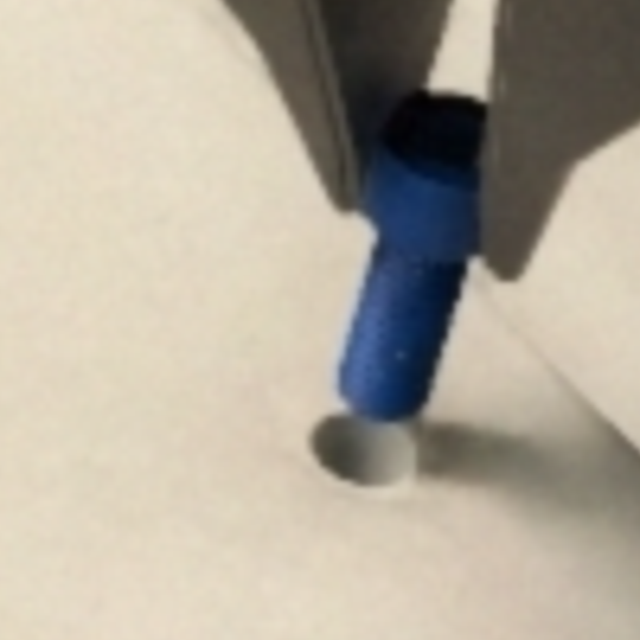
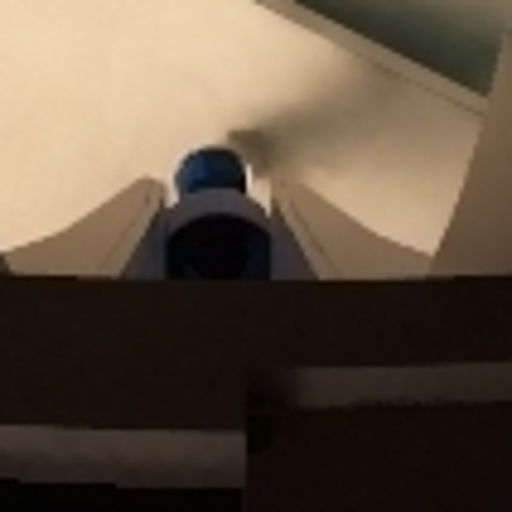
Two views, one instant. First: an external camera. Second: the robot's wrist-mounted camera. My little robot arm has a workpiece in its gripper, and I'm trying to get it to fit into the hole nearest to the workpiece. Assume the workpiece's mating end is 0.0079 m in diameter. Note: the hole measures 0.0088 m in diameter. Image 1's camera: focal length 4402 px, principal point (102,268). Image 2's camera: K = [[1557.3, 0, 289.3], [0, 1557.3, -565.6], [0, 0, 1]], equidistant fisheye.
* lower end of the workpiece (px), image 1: (382,390)
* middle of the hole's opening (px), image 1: (363,448)
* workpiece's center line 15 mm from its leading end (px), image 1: (420,257)
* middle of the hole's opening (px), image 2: (213,180)
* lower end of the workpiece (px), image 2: (211,178)
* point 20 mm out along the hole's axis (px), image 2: (219,239)
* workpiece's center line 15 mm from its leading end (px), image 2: (215,223)
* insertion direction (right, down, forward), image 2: [-0.08, 0.15, 0.99]
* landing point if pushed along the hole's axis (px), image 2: (210,165)
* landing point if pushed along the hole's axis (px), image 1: (369,433)

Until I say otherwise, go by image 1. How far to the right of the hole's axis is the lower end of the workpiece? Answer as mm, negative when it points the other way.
0.1

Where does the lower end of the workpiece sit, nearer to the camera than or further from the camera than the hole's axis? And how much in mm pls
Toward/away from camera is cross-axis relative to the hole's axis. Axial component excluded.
further, 2.1 mm

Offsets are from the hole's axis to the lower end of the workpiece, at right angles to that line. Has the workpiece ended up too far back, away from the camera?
Yes
